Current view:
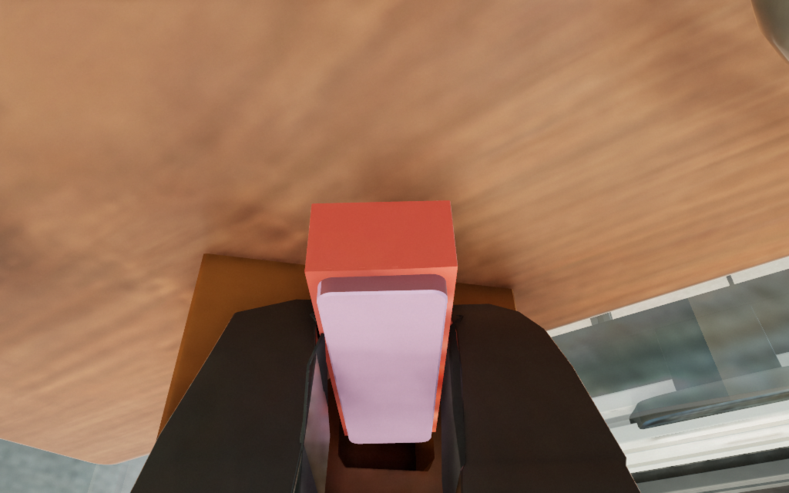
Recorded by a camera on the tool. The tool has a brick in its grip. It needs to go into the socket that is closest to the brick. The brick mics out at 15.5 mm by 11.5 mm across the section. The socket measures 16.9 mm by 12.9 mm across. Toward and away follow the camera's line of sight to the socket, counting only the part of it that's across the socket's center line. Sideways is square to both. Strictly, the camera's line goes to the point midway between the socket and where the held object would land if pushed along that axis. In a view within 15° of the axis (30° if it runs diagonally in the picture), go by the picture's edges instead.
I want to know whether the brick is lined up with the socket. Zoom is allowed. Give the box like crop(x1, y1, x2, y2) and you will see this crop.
crop(260, 173, 580, 493)
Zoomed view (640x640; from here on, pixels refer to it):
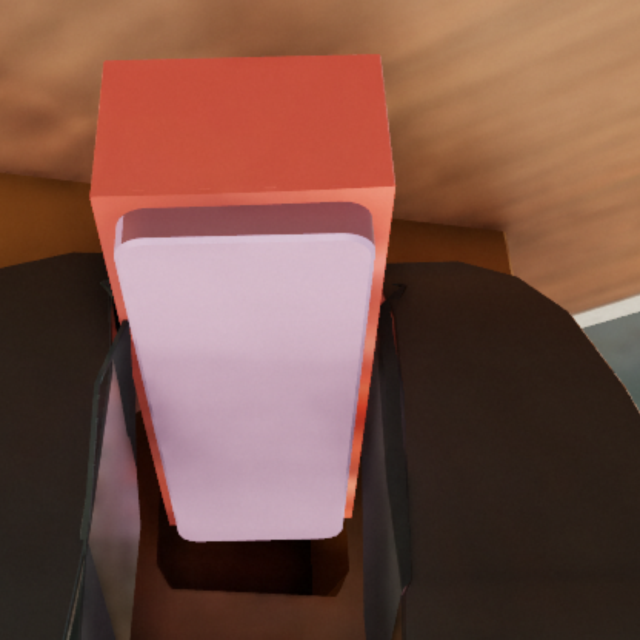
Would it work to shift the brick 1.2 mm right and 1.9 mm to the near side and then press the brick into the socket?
Not yet. Swing the brick's tail end 11° right and 7° to the far side, pivoting on its leading end. Then make that move, and guide it straight in.
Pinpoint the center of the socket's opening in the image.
(254, 516)
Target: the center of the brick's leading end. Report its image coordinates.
(260, 478)
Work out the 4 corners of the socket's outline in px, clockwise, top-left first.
(161, 439), (342, 453), (351, 597), (155, 588)
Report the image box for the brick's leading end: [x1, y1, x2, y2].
[170, 414, 350, 547]
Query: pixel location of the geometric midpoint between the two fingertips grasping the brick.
(253, 269)
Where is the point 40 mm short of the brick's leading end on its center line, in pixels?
(246, 219)
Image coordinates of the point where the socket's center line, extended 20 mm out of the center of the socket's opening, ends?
(310, 422)
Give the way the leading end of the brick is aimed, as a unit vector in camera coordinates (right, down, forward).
[0.01, 0.62, 0.79]
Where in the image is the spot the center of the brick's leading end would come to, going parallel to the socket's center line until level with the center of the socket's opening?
(252, 491)
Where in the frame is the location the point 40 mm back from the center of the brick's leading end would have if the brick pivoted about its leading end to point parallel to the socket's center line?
(405, 222)
